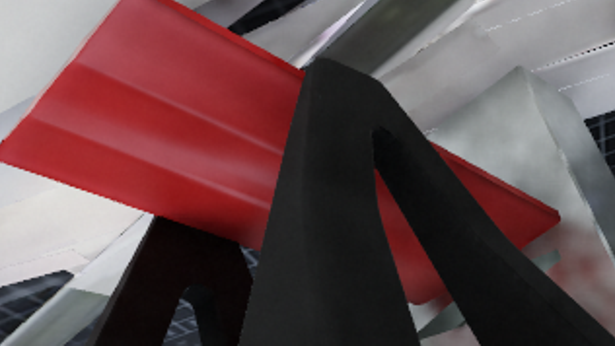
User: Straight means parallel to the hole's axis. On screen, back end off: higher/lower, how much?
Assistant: Higher, 5.0°

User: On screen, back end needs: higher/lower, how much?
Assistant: Lower, 5.0°

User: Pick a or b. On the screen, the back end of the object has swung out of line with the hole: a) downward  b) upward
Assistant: b

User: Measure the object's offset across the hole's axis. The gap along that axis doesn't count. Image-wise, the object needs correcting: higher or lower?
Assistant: Lower

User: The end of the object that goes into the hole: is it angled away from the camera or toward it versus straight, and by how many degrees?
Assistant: Toward the camera, 4.6°
